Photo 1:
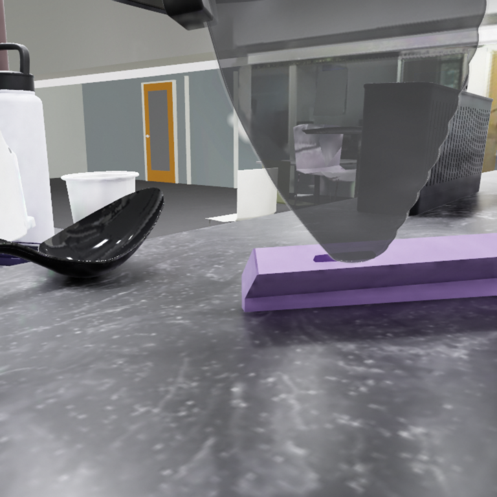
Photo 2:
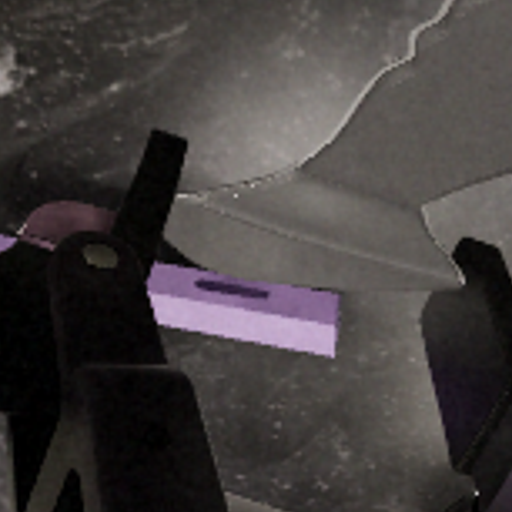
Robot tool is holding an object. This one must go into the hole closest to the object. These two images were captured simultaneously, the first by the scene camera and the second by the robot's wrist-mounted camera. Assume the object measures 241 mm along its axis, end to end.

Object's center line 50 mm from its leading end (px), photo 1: x=356, y=174
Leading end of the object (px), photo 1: x=359, y=262
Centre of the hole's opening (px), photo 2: x=232, y=289
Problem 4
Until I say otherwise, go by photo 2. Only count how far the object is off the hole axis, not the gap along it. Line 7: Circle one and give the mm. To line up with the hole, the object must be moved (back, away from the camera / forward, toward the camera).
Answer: Forward, toward the camera, 4.9 mm
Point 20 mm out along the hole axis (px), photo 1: x=364, y=235
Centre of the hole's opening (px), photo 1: x=344, y=256
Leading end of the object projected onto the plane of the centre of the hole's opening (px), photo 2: x=222, y=276
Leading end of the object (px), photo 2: x=221, y=272
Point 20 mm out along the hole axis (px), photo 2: x=226, y=264
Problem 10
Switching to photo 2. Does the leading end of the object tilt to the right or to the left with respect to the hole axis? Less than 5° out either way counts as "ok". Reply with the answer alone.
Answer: Left
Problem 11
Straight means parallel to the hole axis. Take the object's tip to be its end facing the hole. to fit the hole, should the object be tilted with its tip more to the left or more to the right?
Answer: right
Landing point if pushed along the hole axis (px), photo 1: x=356, y=265
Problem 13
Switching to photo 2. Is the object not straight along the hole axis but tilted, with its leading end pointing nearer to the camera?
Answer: No
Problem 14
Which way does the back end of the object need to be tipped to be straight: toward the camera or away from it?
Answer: The back end needs to be tipped away from the camera.
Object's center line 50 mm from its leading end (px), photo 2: x=255, y=249
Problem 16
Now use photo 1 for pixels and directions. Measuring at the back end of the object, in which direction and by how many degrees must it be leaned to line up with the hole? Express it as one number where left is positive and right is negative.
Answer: -20°
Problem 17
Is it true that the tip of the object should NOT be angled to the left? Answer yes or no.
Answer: no
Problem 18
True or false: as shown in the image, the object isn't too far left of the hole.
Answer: True
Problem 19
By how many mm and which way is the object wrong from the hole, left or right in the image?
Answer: 4.3 mm right
